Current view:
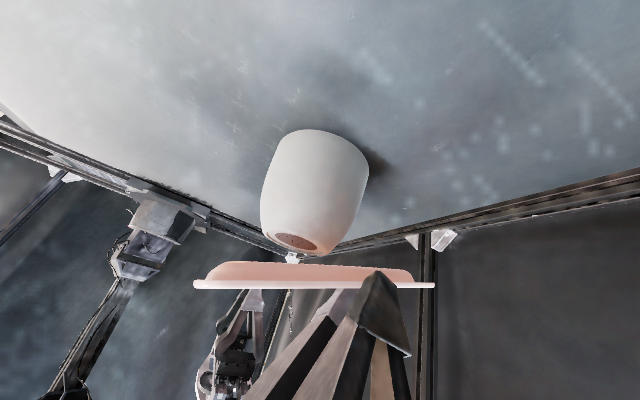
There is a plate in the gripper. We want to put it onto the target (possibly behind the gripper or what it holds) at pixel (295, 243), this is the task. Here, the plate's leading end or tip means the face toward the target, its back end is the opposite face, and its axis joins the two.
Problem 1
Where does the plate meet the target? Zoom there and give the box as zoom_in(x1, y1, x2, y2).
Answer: zoom_in(170, 120, 430, 380)
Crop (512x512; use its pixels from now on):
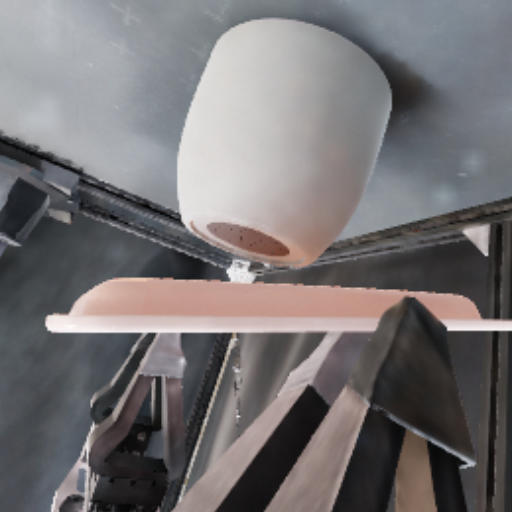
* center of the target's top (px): (246, 243)
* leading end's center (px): (230, 297)
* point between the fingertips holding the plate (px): (387, 308)
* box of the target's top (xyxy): [181, 213, 312, 267]
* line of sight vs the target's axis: 76°
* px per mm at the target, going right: 1.8
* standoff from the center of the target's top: 31 mm
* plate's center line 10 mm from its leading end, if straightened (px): (223, 319)
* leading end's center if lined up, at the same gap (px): (227, 300)

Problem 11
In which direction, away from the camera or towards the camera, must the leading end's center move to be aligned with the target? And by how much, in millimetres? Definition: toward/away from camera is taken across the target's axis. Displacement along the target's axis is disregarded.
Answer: Unclear from this view: probably between 5 mm away and 24 mm away. A closer look or another angle would help.

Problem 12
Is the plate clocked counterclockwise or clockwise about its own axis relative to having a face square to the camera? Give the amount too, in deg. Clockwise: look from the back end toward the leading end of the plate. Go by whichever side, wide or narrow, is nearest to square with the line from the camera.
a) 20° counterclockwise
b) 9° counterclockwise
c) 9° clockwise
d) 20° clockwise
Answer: d

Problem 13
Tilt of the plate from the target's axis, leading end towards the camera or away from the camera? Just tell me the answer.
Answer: towards

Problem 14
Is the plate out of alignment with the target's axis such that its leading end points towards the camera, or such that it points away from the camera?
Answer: towards

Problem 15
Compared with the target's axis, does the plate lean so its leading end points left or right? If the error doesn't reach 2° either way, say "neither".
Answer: left

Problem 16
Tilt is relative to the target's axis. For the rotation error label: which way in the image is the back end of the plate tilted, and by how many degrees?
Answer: Right, 16°
